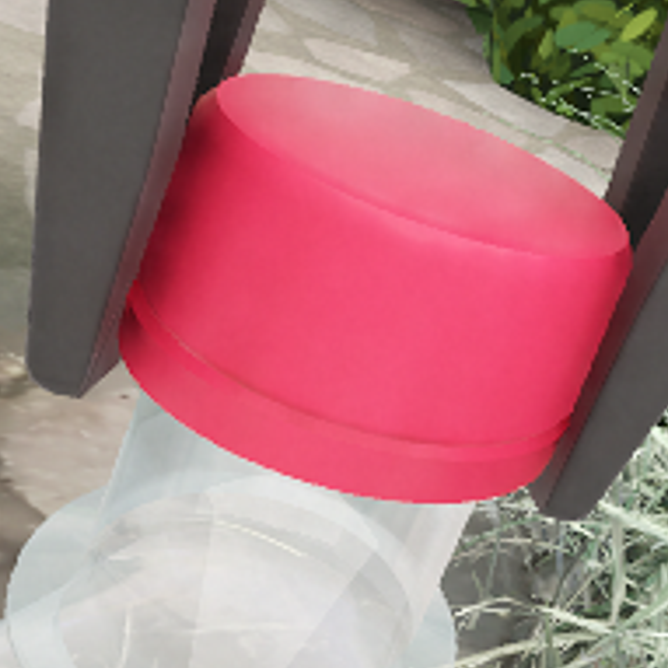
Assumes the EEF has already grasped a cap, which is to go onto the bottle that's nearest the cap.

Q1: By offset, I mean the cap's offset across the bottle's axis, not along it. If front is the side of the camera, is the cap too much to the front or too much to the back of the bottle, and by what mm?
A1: Too much to the back, 0.9 mm.

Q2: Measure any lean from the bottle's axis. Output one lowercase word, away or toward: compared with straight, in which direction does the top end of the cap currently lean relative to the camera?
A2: away

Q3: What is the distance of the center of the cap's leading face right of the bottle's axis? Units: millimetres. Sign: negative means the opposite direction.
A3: 0.4
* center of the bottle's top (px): (319, 435)
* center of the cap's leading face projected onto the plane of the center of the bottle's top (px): (327, 431)
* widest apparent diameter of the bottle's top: 354 px
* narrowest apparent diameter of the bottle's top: 188 px
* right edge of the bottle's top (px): (481, 489)
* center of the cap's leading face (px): (349, 377)
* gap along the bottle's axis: 4.8 mm
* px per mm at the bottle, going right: 14.0
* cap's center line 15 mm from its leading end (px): (420, 194)
